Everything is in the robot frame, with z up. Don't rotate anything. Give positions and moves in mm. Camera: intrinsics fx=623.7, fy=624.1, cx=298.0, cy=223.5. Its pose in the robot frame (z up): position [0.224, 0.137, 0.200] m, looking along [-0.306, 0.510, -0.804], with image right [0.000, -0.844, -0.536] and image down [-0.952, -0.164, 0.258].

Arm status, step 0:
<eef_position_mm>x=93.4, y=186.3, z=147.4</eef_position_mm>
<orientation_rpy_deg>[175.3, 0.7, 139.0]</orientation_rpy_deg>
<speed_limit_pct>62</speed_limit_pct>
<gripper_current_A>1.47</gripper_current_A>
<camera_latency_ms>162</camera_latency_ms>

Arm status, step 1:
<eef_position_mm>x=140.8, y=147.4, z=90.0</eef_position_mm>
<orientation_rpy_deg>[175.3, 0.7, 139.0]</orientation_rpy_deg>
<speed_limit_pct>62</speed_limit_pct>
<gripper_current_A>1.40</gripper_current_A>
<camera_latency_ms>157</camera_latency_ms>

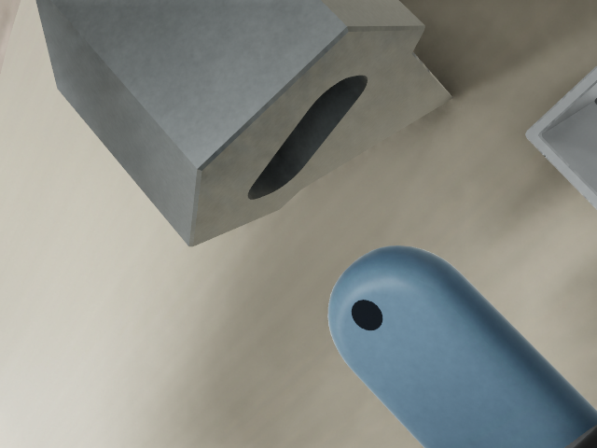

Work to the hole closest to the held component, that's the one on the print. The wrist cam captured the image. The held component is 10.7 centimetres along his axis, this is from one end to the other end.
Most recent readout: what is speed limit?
62%
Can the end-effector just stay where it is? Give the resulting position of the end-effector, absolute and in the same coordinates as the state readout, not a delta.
x=140.8, y=147.4, z=90.0
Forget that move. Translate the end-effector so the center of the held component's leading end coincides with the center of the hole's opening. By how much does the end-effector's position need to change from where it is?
x=22.4, y=15.2, z=-8.1
